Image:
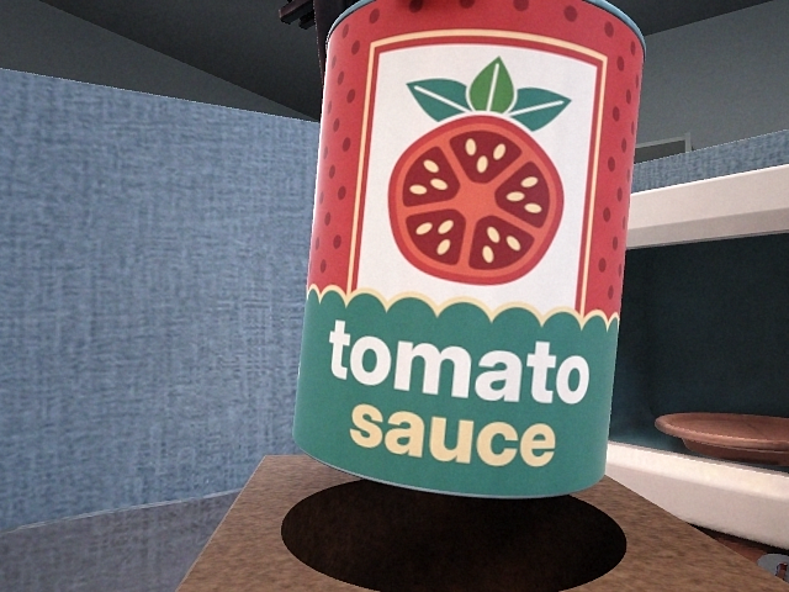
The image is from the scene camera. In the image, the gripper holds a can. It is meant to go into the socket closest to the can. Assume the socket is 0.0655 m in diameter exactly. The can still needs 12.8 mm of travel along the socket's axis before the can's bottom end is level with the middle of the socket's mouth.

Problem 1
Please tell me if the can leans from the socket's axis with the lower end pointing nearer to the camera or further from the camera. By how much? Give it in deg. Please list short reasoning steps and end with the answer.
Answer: Lower end at (443, 444)
50 mm back along its center line: (465, 211)
If it were straight, that would be at (443, 211)
The difference has a component of 1.5 px nearer to the camera
At about 0.94 px/mm, that's 1.5 / 0.94 = 1.6 mm
Its top leans asin(1.6 / 50) = 2° that way, so its lower end points further from the camera
Answer: 2 degrees further

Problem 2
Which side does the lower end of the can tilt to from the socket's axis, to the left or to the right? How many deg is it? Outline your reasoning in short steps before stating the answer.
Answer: Lower end at (443, 444)
50 mm back along its center line: (465, 211)
If it were straight, that would be at (443, 211)
The difference has a component of 21.6 px to the right
At about 4.67 px/mm, that's 21.6 / 4.67 = 4.6 mm
Its top leans asin(4.6 / 50) = 5° that way, so its lower end points to the left
Answer: 5 degrees left

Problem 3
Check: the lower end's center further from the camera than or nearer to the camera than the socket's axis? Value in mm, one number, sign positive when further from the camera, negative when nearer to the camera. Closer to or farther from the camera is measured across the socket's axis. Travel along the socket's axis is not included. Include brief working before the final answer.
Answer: Lower end at (443, 444), socket at (447, 518)
Gap along the axis ≈ 12.8 mm
Pushed straight in, it lands at (443, 506)
Its miss has a component of 12.0 px further from the camera
Scale that way ≈ 1.64 px/mm
Offset = 12.0 / 1.64 = 7.3 mm
Answer: 7.3
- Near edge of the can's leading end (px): (441, 496)
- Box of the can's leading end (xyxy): [292, 411, 604, 500]
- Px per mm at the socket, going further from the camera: 1.8
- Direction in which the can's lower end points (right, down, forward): [-0.09, 1.00, -0.01]
